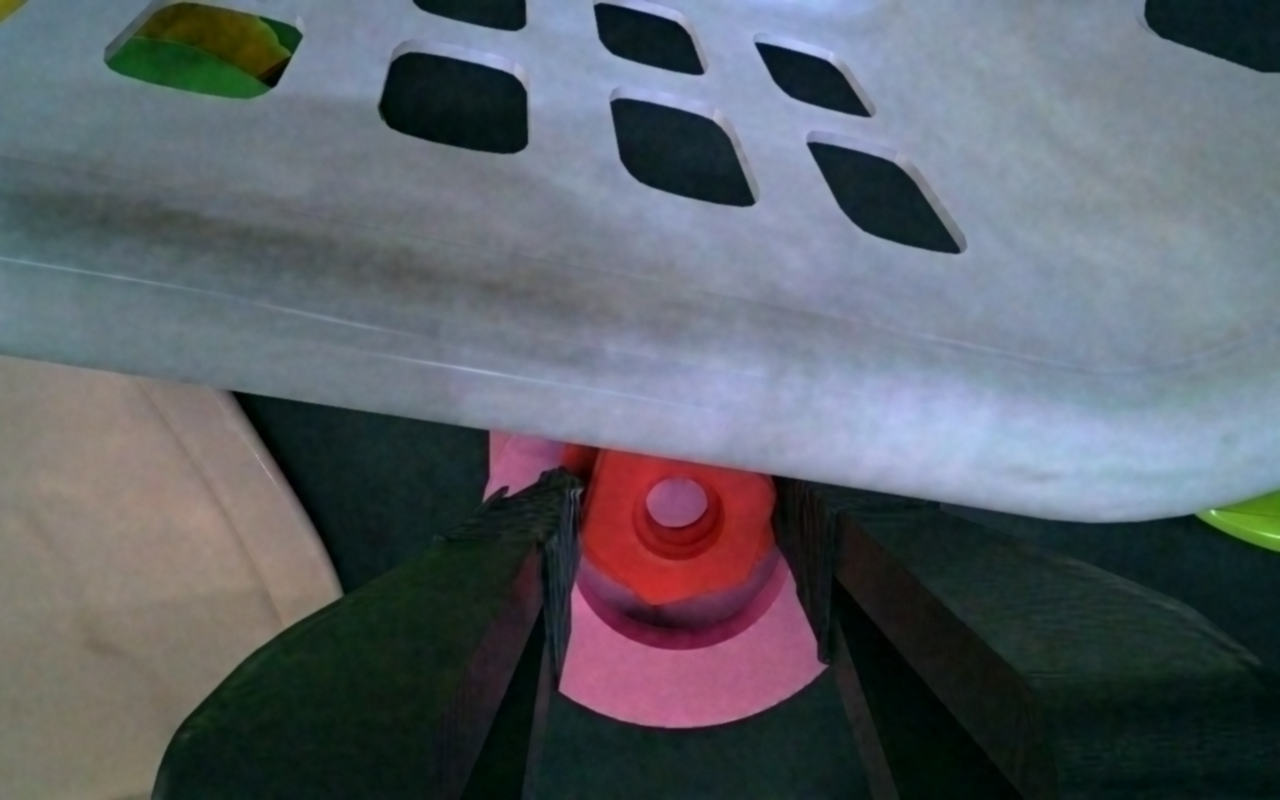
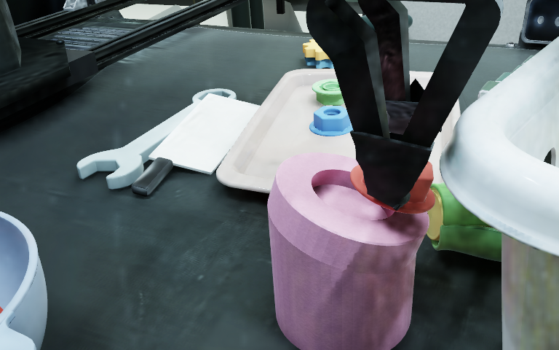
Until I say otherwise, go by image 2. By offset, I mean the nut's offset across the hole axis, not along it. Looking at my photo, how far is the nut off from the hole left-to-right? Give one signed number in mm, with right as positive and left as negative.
+13.3 mm
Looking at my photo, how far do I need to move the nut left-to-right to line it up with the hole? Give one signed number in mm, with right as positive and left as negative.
-13.3 mm
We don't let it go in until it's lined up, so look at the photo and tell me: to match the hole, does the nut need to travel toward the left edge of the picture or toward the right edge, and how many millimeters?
Toward the left edge, 13.3 mm
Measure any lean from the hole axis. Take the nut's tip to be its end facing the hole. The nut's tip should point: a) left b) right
a
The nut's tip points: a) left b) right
b
